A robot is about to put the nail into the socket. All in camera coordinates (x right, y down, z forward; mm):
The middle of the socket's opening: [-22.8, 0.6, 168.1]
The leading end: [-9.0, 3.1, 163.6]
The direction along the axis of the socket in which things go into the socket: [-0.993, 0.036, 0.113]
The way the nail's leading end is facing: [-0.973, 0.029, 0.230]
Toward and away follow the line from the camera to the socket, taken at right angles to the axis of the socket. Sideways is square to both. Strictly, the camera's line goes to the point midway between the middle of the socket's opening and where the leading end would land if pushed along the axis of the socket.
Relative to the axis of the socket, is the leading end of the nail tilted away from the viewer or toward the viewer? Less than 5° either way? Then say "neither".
Away
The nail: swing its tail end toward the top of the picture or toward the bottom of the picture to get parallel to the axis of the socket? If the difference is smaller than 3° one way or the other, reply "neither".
neither
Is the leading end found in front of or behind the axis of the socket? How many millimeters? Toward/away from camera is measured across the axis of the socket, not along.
3.0 mm in front
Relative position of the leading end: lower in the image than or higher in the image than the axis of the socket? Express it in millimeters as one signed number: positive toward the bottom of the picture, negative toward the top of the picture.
3.0
